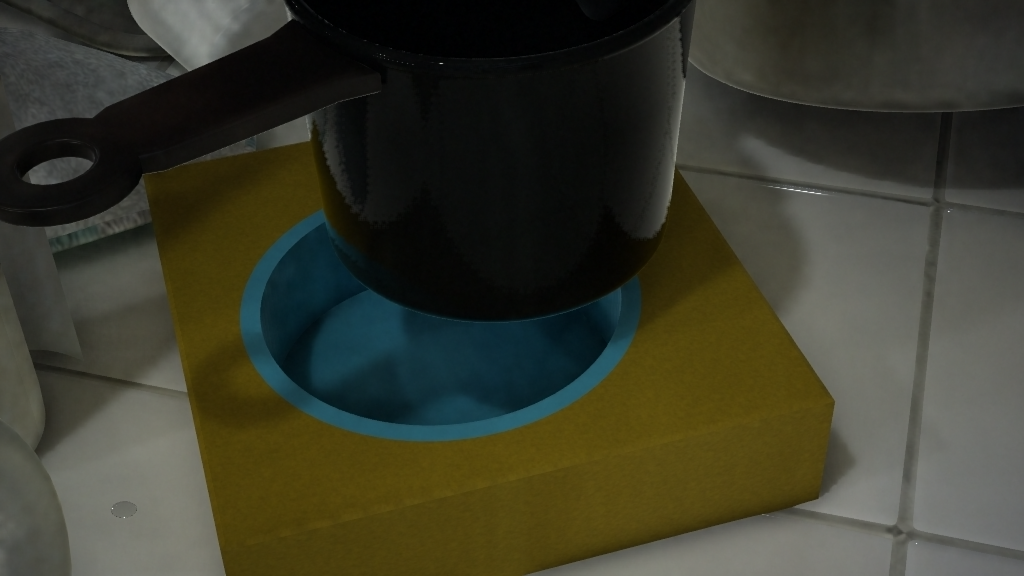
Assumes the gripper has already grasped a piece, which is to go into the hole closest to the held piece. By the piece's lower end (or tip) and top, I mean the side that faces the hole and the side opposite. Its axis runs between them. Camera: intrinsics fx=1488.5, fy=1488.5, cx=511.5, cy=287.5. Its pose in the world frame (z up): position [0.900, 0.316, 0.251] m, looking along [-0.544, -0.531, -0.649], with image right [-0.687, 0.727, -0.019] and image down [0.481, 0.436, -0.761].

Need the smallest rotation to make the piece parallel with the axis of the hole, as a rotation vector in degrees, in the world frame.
[-1, 0, 0]
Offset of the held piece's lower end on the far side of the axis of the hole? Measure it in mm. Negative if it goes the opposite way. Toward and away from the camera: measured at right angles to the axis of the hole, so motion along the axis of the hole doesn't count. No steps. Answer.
8
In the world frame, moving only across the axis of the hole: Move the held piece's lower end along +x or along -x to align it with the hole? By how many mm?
15 mm +x
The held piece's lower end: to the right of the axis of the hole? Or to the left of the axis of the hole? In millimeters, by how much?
13 mm right
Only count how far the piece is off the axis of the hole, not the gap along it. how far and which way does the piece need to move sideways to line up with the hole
13 mm left
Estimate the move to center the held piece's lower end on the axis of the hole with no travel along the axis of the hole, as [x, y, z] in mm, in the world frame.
[14.8, -2.7, 0.0]
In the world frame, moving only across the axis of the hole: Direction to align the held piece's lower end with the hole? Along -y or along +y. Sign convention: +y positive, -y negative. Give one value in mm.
-3
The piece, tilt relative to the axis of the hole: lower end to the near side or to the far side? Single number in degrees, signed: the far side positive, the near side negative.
-1
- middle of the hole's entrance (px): (441, 296)
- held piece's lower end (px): (498, 221)
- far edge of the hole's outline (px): (438, 189)
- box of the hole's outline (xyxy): [260, 190, 620, 424]
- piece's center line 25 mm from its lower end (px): (494, 120)
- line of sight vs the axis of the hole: 49°
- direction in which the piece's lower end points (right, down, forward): [0.02, 0.77, 0.64]
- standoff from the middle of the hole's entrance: 13 mm
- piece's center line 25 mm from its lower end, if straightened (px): (495, 121)
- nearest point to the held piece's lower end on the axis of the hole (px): (438, 249)
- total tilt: 1°
